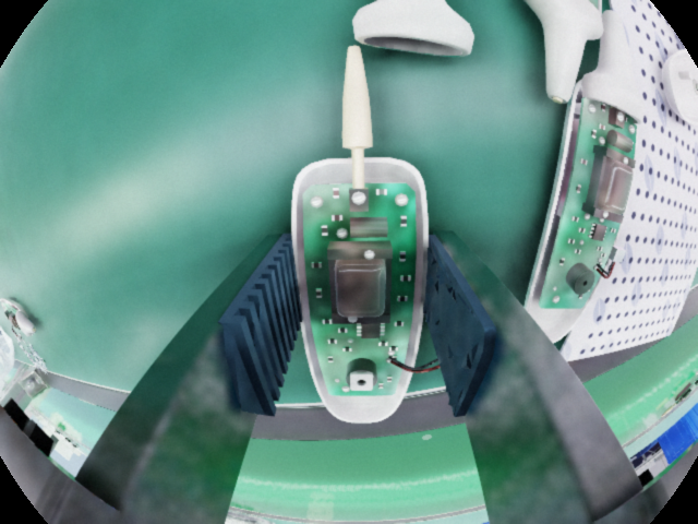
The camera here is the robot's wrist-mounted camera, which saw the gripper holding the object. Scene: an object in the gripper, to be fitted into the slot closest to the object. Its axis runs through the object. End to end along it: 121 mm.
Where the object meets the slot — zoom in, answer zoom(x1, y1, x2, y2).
zoom(170, 0, 520, 350)
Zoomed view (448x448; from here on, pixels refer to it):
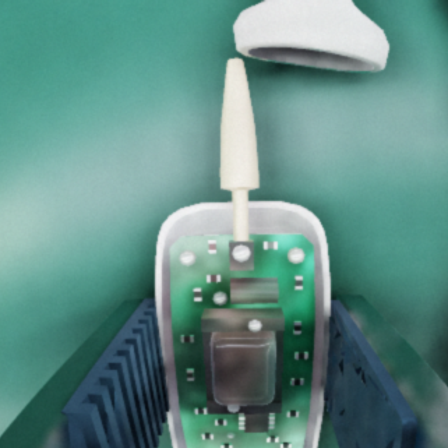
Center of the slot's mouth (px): (312, 58)
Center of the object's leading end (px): (235, 60)
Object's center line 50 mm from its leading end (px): (243, 323)
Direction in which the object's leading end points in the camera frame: [-0.03, -0.93, -0.36]
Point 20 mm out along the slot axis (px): (305, 164)

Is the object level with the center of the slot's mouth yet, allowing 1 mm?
Yes
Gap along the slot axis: 0.9 mm
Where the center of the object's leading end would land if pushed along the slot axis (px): (235, 56)
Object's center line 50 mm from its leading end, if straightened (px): (221, 314)
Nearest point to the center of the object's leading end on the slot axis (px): (311, 62)

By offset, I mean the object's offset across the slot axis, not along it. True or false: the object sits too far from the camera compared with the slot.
True

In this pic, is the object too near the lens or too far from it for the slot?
Too far

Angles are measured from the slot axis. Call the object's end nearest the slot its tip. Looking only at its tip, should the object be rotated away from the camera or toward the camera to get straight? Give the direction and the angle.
Toward the camera, 5.4°

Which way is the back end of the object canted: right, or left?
It's canted right.
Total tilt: 7.6°
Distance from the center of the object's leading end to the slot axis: 13.5 mm
